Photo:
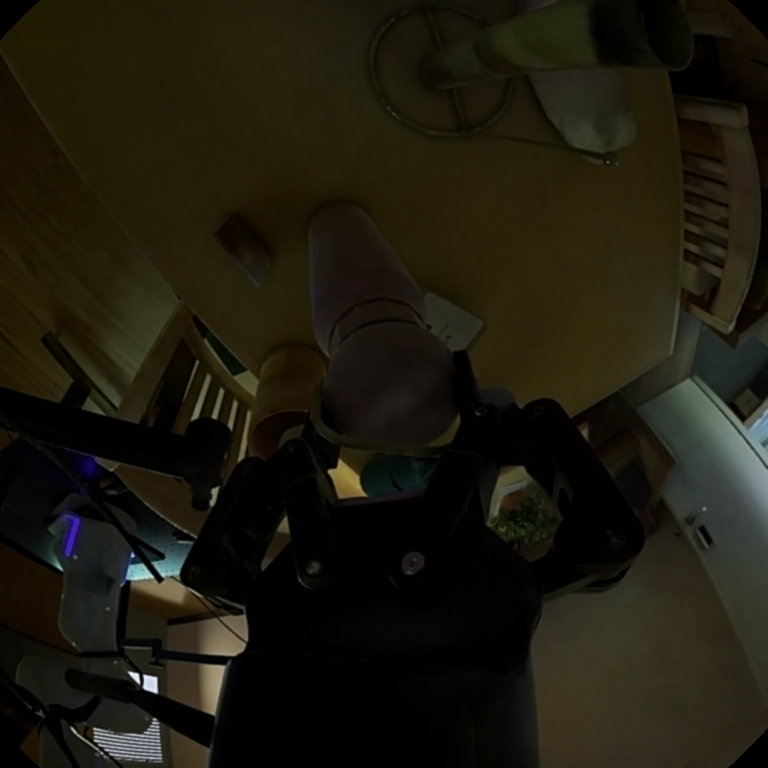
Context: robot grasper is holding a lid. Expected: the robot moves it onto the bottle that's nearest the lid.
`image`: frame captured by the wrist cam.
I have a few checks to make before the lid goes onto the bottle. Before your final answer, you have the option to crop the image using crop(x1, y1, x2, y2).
crop(270, 260, 520, 510)
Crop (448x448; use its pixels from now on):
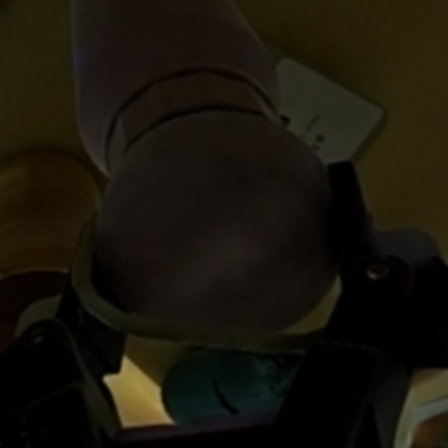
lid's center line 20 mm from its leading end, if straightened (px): x=240, y=269
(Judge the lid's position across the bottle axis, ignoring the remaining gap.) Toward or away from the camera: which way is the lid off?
Toward the camera
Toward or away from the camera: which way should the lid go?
Away from the camera
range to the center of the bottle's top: 18.2 cm
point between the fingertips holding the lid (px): x=224, y=207
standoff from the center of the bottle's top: 20 mm
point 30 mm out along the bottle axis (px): x=229, y=253
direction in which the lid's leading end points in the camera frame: [0.06, -0.57, 0.82]
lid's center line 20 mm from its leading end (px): x=218, y=264
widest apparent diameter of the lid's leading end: 230 px
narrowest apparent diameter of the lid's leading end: 191 px
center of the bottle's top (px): x=205, y=182
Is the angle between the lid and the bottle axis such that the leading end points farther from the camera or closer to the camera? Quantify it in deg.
9° farther
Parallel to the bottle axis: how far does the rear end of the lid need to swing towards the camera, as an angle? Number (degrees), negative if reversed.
-9
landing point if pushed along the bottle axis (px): x=205, y=169
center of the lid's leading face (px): x=221, y=215
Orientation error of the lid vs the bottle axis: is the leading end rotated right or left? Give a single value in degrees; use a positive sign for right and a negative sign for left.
13
